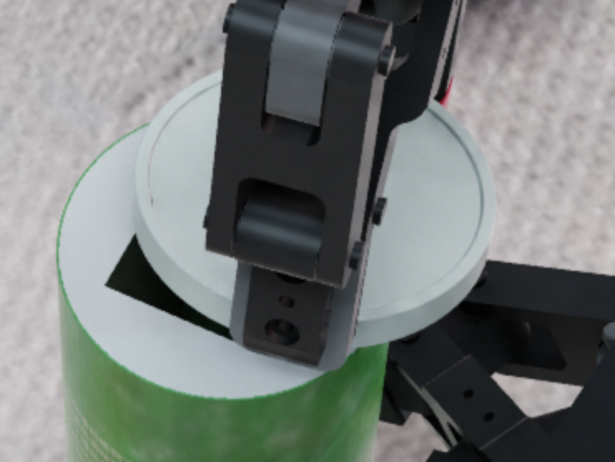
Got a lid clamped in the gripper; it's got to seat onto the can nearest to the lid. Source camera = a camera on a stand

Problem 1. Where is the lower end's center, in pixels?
x=311, y=213
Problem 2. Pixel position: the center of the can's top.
x=228, y=249
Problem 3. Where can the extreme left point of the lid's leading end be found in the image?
x=131, y=193
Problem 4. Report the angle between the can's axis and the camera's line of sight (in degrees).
31.7 degrees
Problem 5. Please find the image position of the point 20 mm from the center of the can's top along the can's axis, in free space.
x=231, y=193
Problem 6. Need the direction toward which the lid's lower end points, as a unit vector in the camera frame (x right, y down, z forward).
[-0.09, 0.70, 0.71]
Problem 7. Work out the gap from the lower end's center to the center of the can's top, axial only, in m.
0.0081 m
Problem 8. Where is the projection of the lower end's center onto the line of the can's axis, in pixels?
x=229, y=226
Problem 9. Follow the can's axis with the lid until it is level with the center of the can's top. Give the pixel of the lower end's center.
x=309, y=235
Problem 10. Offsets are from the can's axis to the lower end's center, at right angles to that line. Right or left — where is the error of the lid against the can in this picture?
Right
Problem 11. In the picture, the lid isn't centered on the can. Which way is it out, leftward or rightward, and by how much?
Rightward, 15.3 mm
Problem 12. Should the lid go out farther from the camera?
No
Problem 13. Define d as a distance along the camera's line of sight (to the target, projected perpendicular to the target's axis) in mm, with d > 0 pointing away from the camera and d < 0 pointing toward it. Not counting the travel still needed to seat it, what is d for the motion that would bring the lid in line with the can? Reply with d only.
-4.5
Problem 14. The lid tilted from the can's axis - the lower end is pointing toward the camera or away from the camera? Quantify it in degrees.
Toward, 11.3 degrees
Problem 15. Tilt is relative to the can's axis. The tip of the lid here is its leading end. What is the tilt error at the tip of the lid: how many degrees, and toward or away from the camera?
11.3° toward the camera
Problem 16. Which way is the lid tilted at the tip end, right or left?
Left
